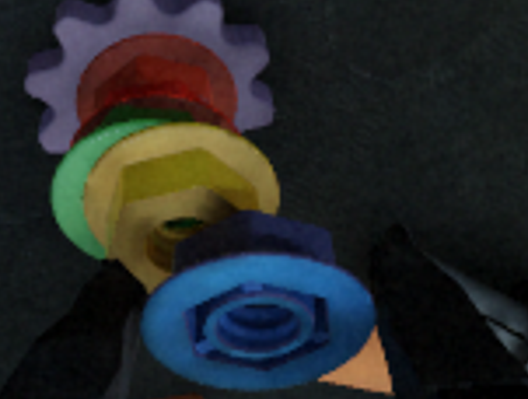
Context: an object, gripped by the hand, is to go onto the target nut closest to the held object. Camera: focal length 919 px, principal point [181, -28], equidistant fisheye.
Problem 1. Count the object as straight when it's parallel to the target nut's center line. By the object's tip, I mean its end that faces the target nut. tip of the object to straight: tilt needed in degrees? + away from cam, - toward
+6°

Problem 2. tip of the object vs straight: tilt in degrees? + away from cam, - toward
-6°

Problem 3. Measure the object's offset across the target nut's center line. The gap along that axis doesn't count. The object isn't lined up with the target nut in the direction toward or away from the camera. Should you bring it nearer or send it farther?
Farther

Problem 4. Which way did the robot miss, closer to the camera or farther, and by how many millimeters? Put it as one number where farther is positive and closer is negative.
-3 mm

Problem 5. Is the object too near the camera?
Yes

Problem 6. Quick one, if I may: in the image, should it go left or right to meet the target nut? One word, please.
left

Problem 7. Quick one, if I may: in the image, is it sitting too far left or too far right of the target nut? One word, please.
right

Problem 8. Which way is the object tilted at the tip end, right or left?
Right

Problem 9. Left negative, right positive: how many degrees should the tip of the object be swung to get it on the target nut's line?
-4°

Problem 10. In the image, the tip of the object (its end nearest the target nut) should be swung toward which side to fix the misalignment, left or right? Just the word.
left
